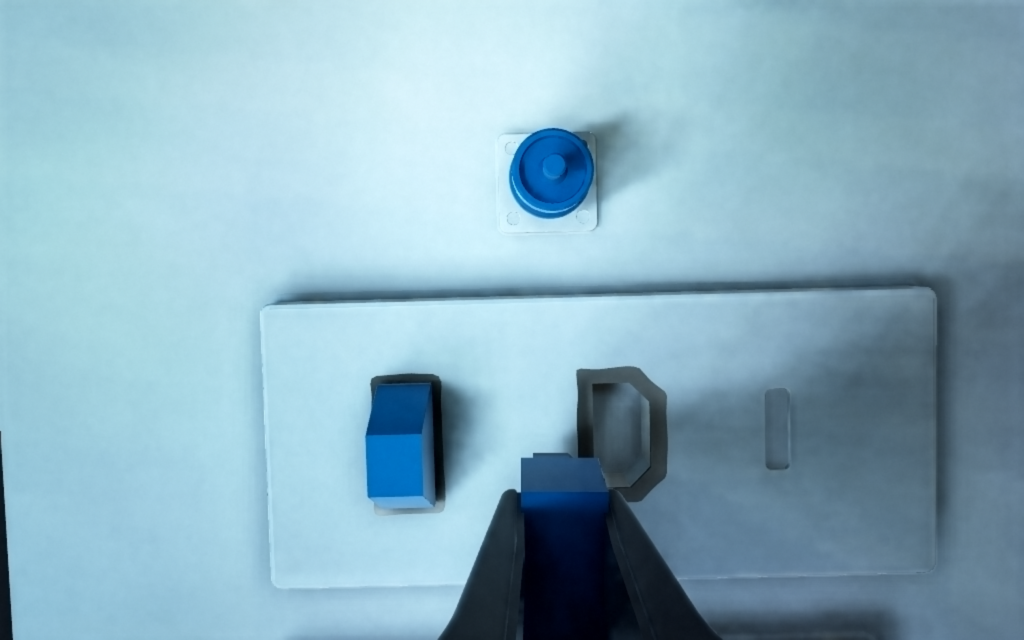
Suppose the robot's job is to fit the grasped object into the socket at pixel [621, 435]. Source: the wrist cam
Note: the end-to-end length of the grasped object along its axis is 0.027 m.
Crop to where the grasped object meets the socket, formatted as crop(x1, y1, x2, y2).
crop(460, 310, 790, 640)
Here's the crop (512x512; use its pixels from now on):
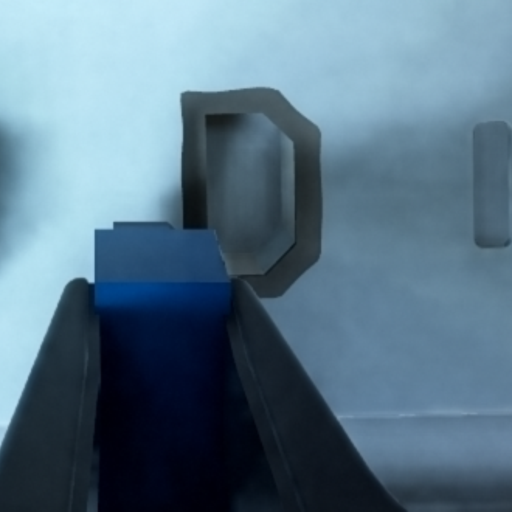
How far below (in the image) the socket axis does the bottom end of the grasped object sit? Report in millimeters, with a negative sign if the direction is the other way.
9
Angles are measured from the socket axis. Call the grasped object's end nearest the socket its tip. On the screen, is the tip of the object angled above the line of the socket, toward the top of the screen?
Yes
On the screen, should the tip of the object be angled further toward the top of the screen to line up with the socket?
No
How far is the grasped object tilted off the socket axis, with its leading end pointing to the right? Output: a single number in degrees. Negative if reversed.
1
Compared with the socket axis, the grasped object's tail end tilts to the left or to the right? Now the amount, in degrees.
Left, 1 degree
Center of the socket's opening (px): [251, 195]
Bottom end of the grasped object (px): [149, 297]
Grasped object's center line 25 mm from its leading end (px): [160, 391]
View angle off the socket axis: 13 degrees
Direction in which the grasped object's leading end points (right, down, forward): [0.01, -0.13, 0.99]
